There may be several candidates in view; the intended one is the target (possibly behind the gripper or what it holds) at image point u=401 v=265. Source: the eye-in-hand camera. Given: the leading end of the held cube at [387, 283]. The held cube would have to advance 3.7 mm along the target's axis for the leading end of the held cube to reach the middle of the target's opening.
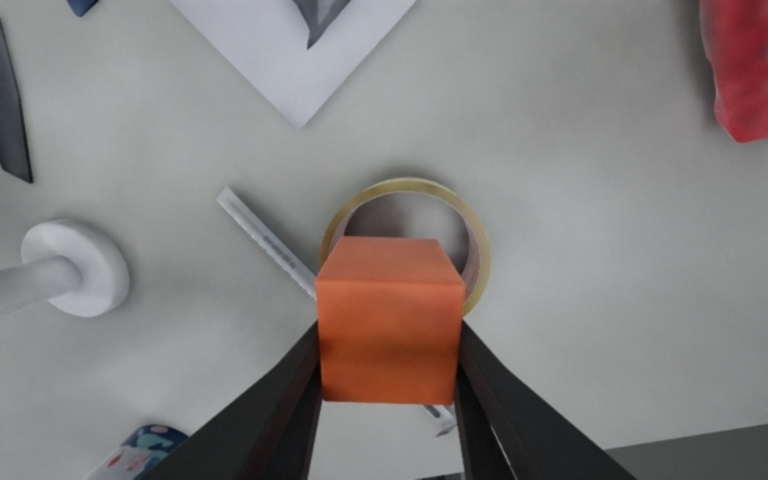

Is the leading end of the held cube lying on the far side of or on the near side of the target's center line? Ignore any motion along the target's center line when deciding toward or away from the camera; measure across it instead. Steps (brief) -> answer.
Leading end at [387, 283], target at [401, 265]
Gap along the axis ≈ 3.7 mm
Pushed straight in, it lands at [388, 280]
Its miss has a component of 18.1 px to the far side
Scale that way ≈ 1.78 px/mm
Offset = 18.1 / 1.78 = 10.2 mm
=> far side
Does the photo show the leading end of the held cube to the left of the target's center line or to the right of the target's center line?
left
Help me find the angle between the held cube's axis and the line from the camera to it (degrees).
26
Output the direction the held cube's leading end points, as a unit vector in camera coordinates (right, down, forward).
[0.02, -0.29, 0.96]
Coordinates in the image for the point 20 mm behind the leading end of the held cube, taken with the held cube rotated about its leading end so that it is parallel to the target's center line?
[382, 303]
